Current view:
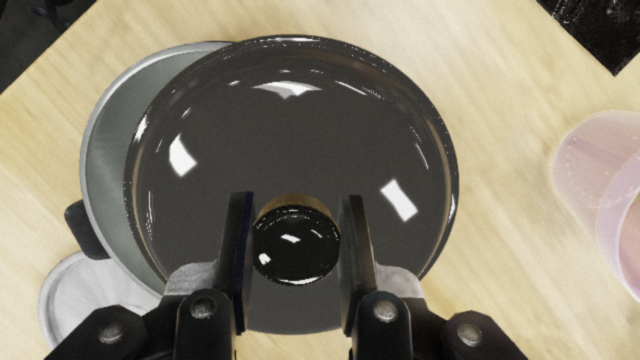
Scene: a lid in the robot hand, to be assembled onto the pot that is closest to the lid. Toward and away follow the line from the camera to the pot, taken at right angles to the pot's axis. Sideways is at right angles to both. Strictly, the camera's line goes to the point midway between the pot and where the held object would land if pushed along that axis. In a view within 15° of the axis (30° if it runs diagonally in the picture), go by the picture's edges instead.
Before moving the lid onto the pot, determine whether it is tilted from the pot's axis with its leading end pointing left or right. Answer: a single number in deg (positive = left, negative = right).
9
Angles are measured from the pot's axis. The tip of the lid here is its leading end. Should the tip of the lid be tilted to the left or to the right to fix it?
The tip should be tilted to the right.
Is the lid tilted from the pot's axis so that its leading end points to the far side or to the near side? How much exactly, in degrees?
1° to the near side
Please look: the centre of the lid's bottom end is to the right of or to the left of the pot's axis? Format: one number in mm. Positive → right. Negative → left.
26
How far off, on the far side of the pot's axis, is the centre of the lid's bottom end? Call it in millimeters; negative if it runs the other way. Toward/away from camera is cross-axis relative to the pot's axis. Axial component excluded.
-19
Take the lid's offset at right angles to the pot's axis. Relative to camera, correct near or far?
Far
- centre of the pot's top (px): (223, 199)
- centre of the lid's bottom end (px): (294, 206)
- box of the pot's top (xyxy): [78, 43, 374, 323]
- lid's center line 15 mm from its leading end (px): (295, 227)
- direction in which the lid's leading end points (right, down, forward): [-0.05, -0.41, 0.91]
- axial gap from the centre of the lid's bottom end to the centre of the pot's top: 16 mm
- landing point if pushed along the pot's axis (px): (299, 190)
